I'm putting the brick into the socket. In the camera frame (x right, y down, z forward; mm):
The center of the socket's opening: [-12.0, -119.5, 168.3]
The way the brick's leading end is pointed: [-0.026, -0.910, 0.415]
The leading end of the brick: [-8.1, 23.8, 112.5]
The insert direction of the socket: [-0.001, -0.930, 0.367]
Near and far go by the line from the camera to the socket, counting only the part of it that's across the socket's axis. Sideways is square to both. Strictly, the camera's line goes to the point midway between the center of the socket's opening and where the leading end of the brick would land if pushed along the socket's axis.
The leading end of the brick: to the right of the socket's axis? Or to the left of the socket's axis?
Right

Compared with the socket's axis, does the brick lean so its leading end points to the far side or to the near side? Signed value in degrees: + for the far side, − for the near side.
3

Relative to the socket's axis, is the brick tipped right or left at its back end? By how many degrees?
1 degree right
